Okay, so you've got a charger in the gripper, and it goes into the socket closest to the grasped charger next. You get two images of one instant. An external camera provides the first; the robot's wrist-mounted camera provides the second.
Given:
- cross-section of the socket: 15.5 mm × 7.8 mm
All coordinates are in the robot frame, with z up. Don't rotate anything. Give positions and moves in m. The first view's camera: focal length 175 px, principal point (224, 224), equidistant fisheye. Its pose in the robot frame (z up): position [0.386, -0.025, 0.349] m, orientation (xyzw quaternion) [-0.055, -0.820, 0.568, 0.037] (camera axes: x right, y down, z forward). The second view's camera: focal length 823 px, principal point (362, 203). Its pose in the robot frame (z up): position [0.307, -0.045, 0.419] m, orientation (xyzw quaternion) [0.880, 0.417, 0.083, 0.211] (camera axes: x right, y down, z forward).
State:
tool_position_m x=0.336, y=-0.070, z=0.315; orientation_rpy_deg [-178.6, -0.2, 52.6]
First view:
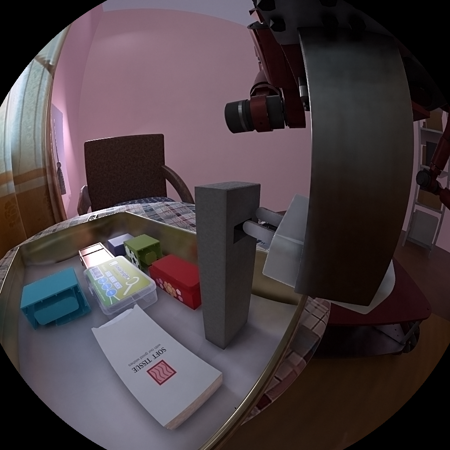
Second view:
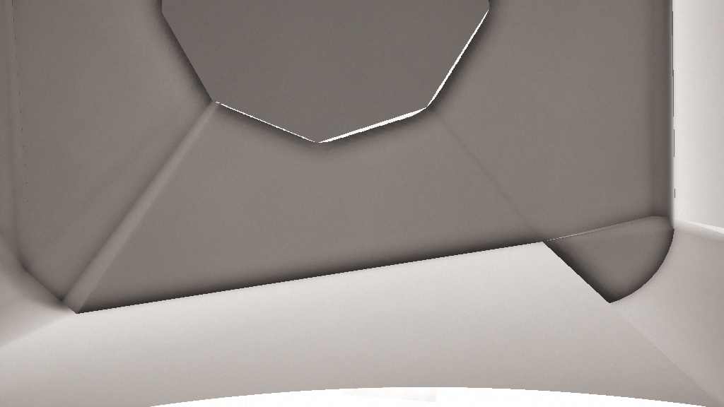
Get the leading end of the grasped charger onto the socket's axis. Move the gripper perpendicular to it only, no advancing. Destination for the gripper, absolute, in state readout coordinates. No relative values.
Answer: x=0.337, y=-0.069, z=0.309
